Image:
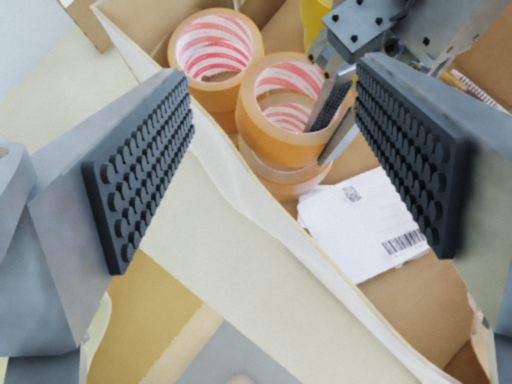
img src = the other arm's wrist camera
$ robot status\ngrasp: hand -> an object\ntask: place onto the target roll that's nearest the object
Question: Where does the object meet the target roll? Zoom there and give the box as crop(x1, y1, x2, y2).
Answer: crop(190, 10, 390, 210)
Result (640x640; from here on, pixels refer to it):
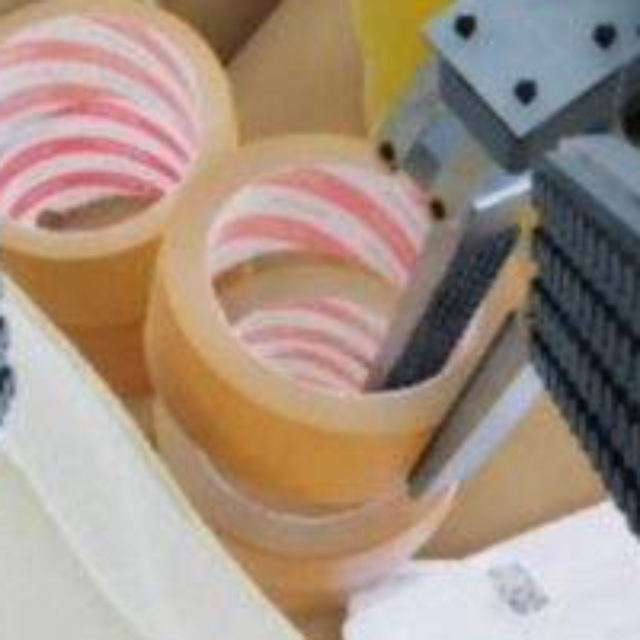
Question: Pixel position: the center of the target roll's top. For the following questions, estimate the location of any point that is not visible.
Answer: (310, 406)
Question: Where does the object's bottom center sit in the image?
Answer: (316, 352)
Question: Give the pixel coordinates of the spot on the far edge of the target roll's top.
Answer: (311, 261)
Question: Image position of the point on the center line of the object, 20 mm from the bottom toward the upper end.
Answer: (332, 310)
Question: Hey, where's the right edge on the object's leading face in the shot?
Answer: (481, 374)
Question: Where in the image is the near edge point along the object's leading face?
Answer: (323, 503)
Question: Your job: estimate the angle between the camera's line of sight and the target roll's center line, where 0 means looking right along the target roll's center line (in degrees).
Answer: 23
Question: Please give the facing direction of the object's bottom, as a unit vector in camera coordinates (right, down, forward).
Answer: [-0.16, 0.43, 0.89]
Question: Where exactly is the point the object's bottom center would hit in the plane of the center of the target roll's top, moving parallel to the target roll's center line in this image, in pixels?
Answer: (315, 406)
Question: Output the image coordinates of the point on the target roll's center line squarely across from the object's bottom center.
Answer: (310, 353)
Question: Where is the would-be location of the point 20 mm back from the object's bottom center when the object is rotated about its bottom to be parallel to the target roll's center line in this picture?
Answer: (316, 321)
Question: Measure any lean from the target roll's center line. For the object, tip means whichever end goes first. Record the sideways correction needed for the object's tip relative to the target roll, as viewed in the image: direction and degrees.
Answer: Right, 13°
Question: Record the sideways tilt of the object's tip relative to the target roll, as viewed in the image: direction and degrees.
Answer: Left, 13°
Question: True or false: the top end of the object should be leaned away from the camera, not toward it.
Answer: False
